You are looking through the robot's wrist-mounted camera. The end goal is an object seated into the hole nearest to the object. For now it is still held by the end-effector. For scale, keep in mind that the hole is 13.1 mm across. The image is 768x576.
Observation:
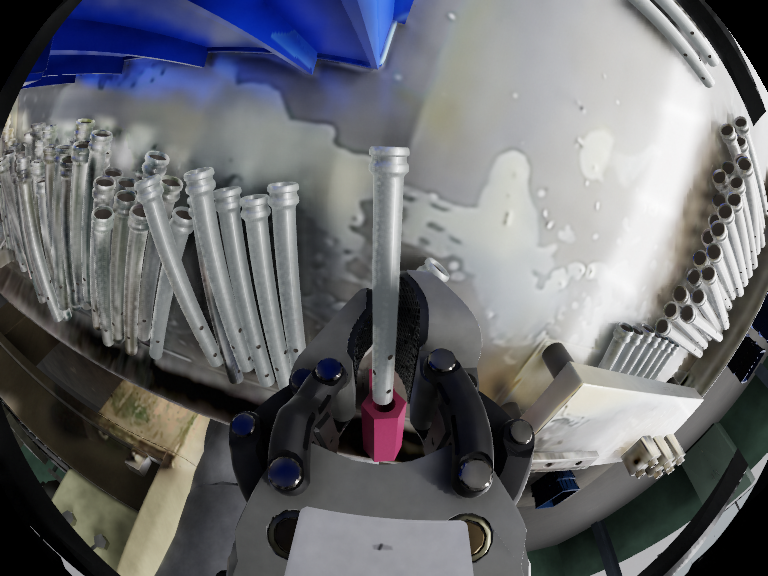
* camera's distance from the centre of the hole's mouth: 17.1 cm
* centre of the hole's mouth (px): (384, 403)
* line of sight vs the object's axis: 40.8°
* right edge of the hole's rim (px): (395, 403)
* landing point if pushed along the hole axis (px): (382, 400)
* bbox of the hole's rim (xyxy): [372, 394, 395, 412]
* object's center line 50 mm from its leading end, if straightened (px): (384, 326)
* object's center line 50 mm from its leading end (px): (384, 326)
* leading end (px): (382, 398)
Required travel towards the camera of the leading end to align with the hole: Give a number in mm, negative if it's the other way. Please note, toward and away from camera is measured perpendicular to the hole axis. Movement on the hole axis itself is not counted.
+2.1
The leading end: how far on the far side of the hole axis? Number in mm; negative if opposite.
+2.1
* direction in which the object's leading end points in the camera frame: [-0.02, 0.88, 0.47]
